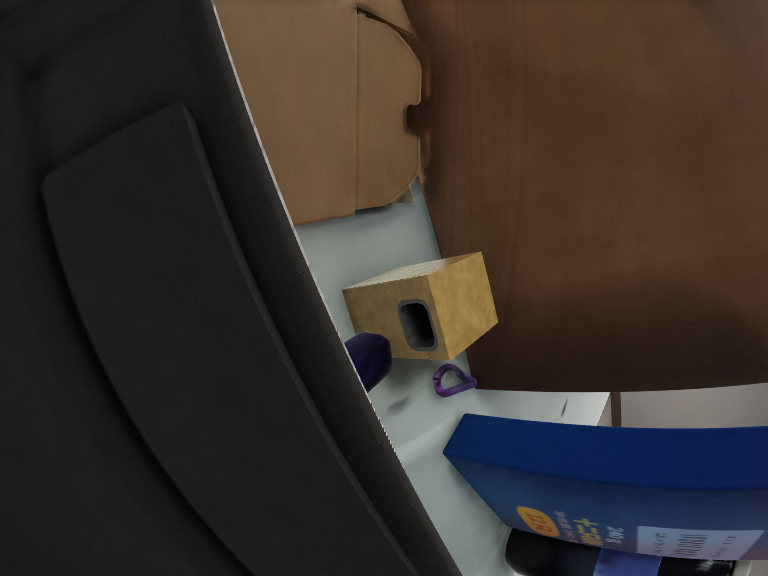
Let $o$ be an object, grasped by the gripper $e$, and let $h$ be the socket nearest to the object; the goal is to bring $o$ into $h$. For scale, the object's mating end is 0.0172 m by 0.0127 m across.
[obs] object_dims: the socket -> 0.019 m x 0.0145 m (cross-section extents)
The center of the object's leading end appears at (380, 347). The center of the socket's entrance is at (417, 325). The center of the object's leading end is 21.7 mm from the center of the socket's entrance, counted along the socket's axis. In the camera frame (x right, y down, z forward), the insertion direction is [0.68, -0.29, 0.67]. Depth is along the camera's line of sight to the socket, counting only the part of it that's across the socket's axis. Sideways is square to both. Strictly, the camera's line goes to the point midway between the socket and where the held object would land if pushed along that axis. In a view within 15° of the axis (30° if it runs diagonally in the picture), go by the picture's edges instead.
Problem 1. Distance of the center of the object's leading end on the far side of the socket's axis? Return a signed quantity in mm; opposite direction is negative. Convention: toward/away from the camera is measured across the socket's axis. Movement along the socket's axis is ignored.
-0.2
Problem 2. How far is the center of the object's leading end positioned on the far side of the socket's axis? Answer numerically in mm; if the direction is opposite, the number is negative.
-0.2
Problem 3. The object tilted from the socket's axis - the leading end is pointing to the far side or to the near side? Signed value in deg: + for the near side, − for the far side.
-4
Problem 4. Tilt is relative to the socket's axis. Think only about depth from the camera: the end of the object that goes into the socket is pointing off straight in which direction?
Away from the camera
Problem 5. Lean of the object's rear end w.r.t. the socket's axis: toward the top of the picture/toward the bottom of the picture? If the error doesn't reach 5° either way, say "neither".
down
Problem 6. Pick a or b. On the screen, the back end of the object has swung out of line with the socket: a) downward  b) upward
a
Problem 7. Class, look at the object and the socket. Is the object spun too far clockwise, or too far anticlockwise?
clockwise
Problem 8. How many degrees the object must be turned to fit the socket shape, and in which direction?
15° counterclockwise
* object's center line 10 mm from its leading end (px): (363, 361)
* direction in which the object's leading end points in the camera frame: [0.57, -0.36, 0.74]
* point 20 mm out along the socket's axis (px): (383, 345)
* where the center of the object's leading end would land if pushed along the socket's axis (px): (417, 326)
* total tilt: 9°
